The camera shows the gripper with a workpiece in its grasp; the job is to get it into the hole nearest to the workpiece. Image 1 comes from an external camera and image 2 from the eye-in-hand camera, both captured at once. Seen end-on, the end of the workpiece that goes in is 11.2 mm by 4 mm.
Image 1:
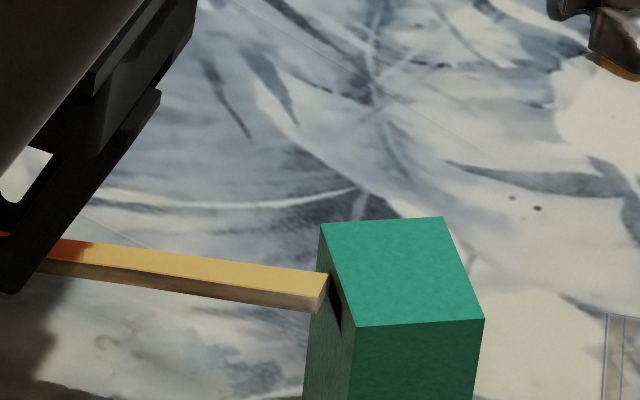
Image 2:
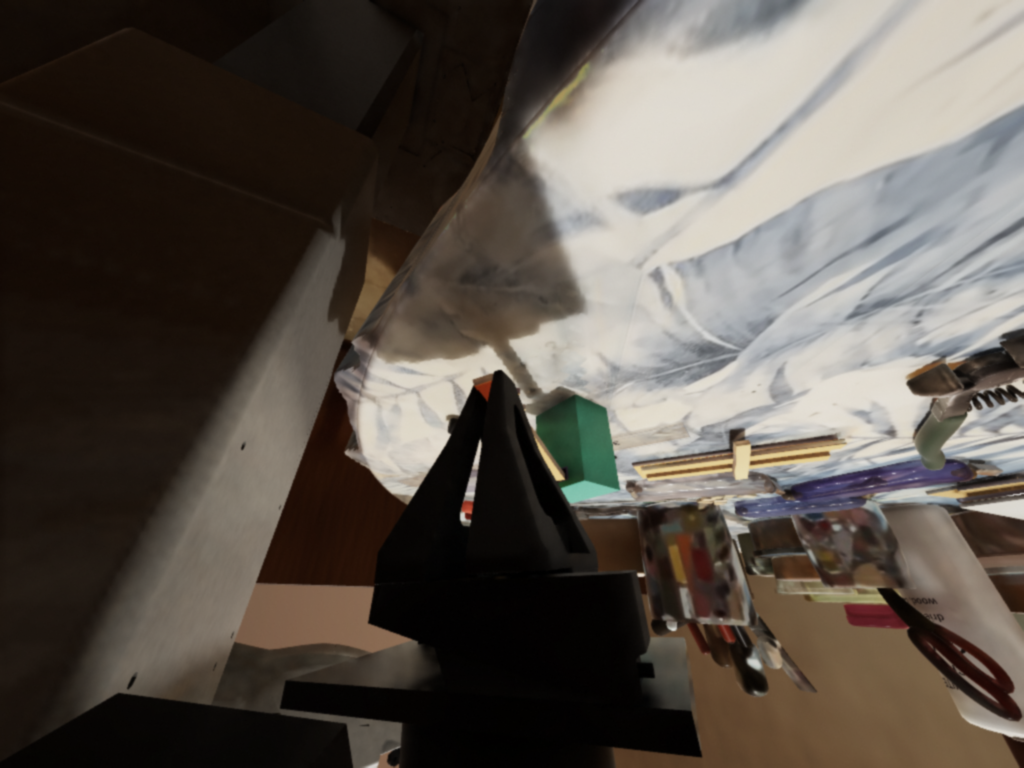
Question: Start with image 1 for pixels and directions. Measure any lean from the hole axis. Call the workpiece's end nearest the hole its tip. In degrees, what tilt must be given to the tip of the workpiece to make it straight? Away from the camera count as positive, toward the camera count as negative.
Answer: +27°
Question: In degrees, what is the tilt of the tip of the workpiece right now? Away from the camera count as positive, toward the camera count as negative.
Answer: -27°
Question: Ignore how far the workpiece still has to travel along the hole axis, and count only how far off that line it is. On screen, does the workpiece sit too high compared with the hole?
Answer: Yes
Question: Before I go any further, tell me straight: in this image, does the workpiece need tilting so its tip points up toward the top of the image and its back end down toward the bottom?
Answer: Yes
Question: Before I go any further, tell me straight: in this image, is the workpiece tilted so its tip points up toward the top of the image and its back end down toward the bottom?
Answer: No
